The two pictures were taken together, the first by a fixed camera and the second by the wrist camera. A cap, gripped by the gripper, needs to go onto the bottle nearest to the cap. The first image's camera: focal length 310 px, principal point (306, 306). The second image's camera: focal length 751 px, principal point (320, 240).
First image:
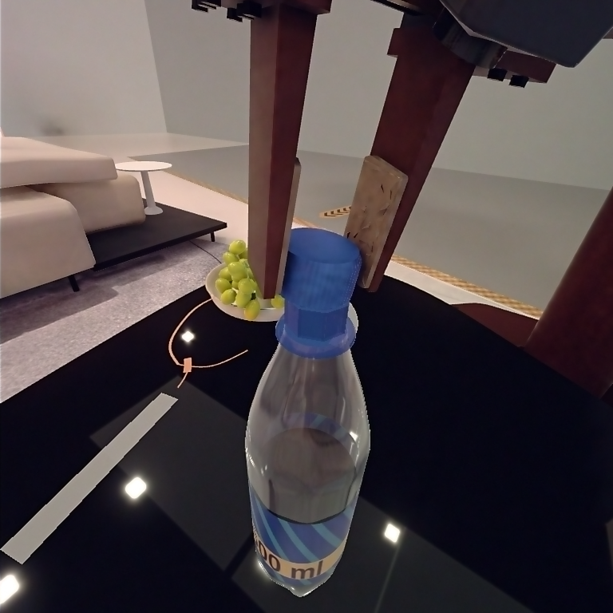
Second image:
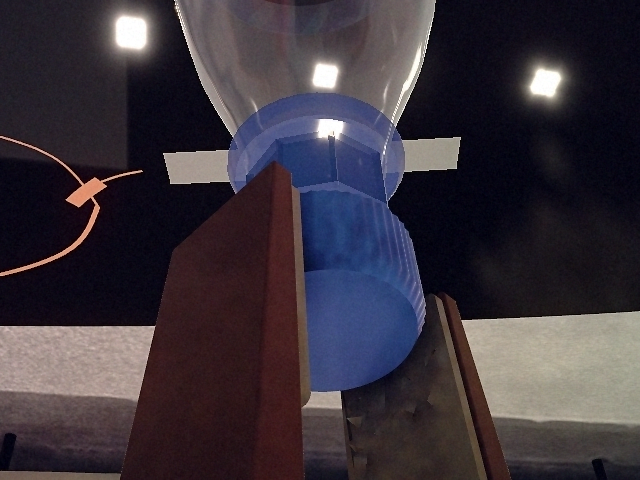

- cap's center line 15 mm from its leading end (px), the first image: (319, 246)
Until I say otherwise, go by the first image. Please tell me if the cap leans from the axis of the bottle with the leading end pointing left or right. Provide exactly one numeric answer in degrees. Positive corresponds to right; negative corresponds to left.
-7
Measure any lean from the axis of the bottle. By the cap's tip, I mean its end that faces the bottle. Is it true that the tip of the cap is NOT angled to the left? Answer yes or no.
no
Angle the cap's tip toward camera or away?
toward
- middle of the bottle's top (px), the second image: (320, 235)
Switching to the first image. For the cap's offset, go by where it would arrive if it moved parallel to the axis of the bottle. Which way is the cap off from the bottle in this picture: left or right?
left
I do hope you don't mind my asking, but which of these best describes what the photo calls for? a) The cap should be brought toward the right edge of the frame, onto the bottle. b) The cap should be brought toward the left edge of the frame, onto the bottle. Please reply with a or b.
a
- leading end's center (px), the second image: (322, 263)
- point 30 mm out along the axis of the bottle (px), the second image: (330, 395)
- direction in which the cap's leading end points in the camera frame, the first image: [-0.17, 0.80, 0.58]
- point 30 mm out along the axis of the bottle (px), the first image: (324, 212)
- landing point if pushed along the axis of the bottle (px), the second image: (321, 246)
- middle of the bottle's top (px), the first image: (318, 294)
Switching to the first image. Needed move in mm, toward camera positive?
0.9 mm
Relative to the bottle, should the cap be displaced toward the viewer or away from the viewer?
Toward the viewer
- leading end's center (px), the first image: (311, 284)
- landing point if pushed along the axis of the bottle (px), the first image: (311, 292)
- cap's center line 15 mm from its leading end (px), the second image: (327, 330)
